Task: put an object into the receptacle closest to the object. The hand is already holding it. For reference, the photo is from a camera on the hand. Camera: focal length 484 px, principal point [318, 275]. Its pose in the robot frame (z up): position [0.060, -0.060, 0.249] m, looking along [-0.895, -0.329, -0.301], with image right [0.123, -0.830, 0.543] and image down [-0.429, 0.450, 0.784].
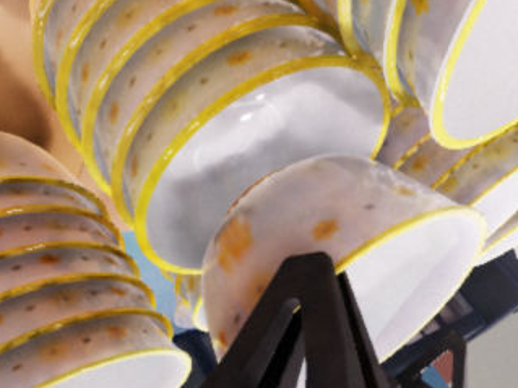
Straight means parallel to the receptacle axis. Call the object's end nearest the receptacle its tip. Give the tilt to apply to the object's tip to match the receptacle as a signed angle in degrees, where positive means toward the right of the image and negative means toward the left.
+4°
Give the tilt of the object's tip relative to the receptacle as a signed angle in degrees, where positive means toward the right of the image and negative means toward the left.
-4°
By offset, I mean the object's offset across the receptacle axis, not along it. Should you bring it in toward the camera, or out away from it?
In toward the camera
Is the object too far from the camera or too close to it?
Too far from the camera, by 15.2 mm.
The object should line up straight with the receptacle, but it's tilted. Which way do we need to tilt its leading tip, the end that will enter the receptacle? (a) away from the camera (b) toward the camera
b
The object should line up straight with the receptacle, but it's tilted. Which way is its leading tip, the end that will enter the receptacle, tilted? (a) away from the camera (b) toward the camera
a
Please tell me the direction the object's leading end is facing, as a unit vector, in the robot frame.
[-0.15, 0.01, -0.99]
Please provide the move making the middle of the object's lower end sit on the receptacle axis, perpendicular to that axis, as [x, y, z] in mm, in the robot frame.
[16.9, -1.4, 0.0]
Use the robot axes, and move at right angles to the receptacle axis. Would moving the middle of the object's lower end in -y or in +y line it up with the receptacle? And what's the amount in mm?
1.4 mm -y
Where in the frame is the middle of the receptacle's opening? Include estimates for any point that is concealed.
[275, 183]
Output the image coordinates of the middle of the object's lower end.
[278, 218]
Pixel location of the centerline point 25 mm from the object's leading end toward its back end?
[309, 256]
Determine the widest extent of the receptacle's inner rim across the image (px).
276
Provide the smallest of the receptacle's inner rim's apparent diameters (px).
142
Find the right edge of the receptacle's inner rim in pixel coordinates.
[385, 106]
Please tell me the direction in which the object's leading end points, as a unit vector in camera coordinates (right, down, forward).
[-0.56, -0.71, 0.43]
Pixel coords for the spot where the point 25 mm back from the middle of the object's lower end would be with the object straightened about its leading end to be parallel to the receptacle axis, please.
[308, 261]
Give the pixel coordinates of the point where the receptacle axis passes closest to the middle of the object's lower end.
[283, 195]
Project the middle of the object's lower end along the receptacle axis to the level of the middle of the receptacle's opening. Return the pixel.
[270, 207]
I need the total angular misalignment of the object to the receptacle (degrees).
9
